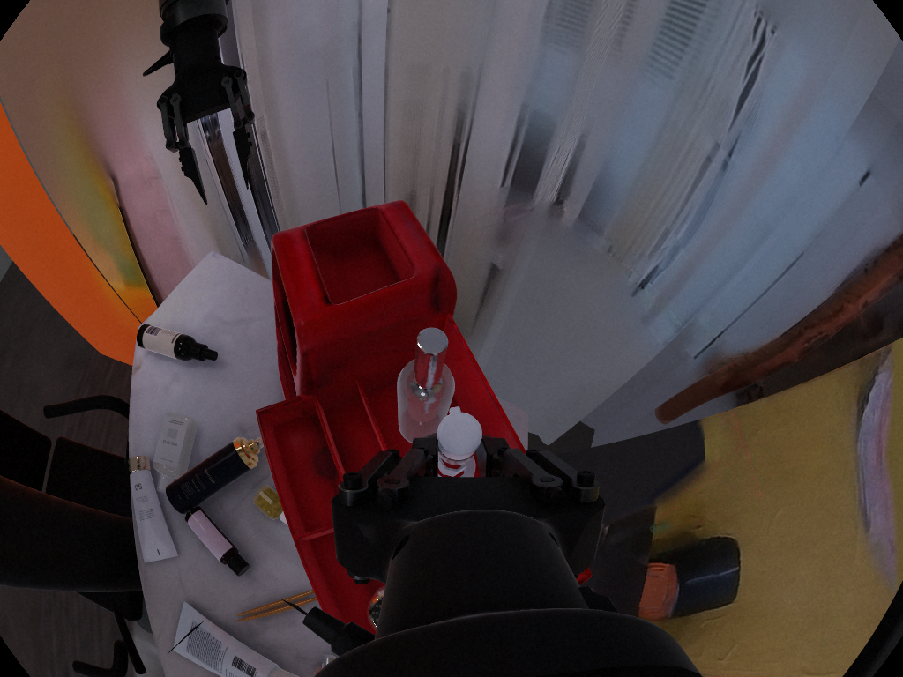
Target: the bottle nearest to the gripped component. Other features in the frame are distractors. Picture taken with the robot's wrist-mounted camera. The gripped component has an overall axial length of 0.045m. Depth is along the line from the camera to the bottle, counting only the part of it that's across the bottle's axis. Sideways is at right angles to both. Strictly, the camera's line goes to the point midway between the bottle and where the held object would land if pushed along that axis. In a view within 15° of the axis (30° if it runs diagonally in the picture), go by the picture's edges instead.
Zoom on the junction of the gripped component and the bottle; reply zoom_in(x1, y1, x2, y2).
zoom_in(410, 390, 510, 490)
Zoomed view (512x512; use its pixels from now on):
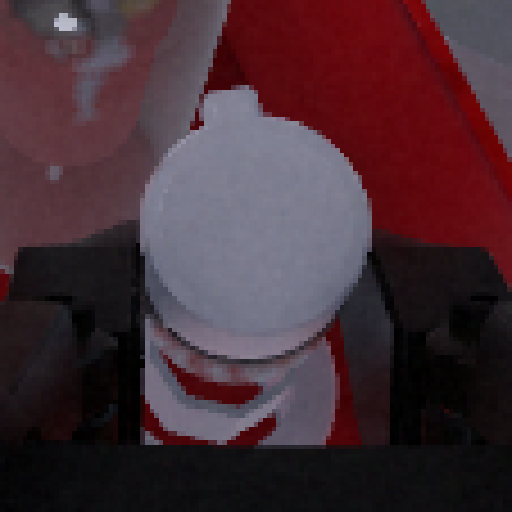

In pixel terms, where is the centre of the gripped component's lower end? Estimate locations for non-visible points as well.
(236, 287)

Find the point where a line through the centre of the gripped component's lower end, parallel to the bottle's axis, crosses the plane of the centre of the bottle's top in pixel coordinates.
(229, 301)

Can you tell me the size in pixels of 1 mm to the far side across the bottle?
7.5

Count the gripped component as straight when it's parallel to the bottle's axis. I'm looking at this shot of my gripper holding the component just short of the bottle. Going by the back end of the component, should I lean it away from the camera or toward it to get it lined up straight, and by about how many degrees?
Away from the camera, 8°

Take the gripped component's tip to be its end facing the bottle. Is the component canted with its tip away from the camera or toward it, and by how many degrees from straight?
Tip away from the camera, 8°

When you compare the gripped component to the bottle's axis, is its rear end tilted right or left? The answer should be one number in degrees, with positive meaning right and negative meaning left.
-1

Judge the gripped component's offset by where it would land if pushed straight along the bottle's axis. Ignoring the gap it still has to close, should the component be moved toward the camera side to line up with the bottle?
Yes

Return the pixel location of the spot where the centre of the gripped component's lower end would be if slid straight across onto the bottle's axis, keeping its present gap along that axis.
(233, 329)

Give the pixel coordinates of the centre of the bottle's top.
(226, 342)

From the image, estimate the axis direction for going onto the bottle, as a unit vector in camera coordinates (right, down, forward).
[-0.12, 0.52, 0.85]

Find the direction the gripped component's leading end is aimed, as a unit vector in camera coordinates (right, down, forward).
[-0.03, 0.43, 0.90]

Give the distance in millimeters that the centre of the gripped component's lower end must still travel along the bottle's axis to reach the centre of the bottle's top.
Hard to tell from nearly end-on: roughly 0 to 18 mm. A side view would help.

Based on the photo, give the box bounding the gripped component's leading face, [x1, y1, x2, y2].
[136, 191, 336, 385]

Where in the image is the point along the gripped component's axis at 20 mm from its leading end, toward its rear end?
(244, 261)
